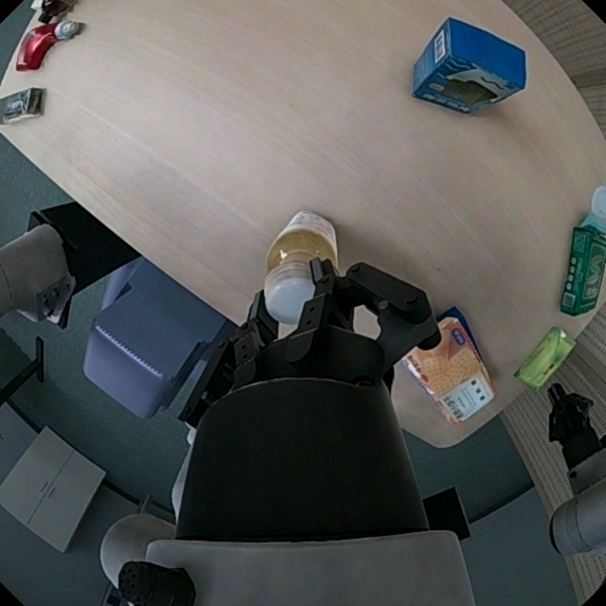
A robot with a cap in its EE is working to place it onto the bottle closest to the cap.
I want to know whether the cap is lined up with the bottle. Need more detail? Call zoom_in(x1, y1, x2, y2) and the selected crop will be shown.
zoom_in(240, 240, 340, 340)
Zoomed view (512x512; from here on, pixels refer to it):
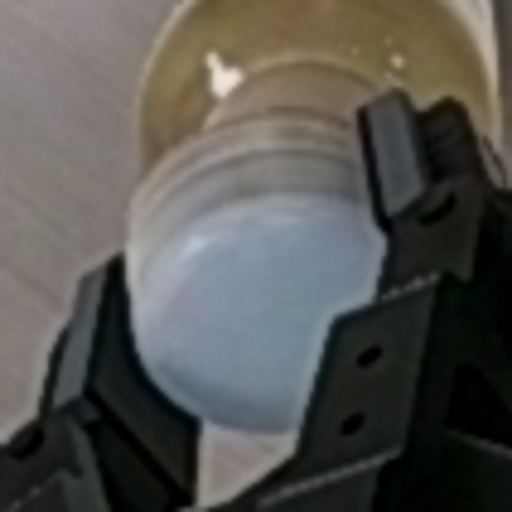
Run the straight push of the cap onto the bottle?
No. Tilt the cap's back end 14° left and 12° towards the camera, pivoting on its leading end. Move the cap 2.6 mm right. Then guide it straight on.
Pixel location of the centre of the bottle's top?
[293, 223]
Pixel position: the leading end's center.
[271, 236]
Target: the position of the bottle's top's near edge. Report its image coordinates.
[324, 109]
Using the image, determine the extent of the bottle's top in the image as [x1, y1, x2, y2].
[173, 106, 415, 333]
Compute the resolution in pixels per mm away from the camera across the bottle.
6.4
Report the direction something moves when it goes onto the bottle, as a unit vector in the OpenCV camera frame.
[0.07, -0.42, 0.90]
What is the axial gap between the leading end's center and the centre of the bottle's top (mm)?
7.0
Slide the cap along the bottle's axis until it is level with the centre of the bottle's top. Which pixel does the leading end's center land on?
[276, 218]
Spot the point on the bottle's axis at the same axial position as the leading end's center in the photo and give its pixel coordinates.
[289, 241]
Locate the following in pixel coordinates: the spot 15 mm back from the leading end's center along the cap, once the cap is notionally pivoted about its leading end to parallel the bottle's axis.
[259, 278]
